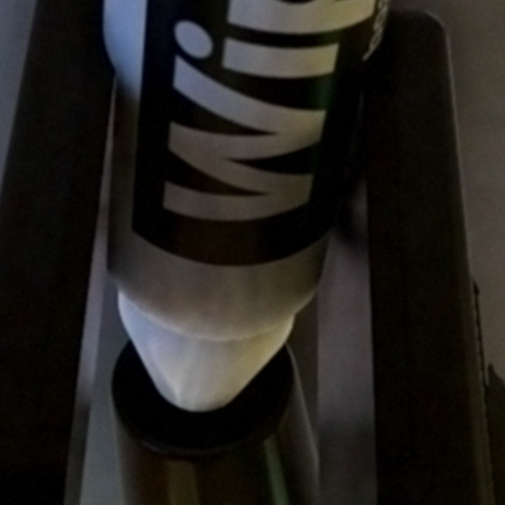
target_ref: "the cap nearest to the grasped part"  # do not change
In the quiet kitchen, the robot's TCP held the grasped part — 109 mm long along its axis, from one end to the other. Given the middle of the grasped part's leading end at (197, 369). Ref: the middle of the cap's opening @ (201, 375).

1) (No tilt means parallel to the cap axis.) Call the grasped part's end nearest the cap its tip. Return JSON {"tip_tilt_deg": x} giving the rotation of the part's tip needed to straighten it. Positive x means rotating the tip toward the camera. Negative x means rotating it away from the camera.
{"tip_tilt_deg": 7}

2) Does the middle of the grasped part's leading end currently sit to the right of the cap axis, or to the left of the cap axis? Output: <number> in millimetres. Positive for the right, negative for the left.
-0.3

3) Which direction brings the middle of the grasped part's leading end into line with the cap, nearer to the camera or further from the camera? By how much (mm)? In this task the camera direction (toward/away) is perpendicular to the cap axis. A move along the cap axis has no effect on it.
0.7 mm further

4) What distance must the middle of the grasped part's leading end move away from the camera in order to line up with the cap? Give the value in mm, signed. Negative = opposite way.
0.7

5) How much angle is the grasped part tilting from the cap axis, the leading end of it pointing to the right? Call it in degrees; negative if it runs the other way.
-10

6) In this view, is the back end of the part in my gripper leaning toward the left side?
No

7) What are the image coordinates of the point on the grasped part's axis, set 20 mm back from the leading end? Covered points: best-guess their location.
(216, 220)

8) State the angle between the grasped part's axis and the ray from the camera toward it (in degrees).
34

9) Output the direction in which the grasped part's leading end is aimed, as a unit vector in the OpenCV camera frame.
[-0.06, 0.77, 0.63]

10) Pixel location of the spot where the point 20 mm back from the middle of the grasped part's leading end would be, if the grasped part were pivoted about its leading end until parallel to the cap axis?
(168, 201)

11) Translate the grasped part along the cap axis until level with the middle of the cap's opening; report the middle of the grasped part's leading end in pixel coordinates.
(200, 382)
